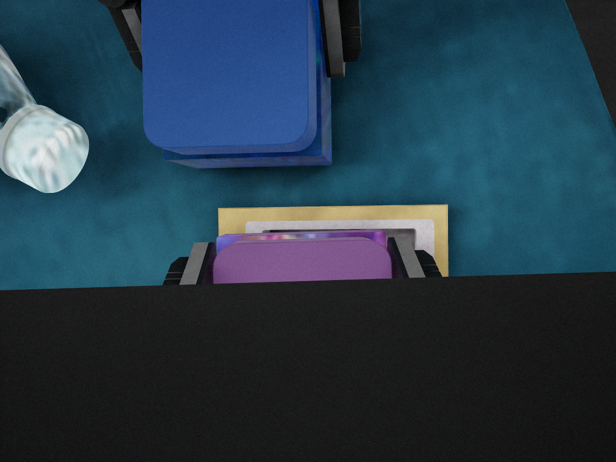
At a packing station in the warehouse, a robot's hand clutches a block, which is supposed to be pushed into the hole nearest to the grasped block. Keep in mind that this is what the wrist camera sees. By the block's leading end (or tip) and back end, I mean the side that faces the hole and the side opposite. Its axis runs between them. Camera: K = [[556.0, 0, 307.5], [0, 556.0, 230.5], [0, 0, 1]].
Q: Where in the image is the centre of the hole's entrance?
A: x=338, y=268
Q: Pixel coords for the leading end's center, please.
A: x=302, y=271
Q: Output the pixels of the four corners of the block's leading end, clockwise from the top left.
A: x=222, y=234, x=379, y=229, x=381, y=307, x=225, y=312
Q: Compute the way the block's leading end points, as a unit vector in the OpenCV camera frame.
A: [-0.01, -0.03, 1.00]
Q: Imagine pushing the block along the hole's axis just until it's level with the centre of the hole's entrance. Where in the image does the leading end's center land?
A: x=305, y=269
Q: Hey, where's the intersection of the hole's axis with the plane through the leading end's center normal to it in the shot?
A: x=336, y=270
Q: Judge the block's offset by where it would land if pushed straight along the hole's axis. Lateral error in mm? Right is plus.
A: -14 mm
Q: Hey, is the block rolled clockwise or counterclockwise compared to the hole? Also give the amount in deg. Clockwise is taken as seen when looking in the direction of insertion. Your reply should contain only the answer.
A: counterclockwise, 1°
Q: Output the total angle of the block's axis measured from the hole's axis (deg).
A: 9°
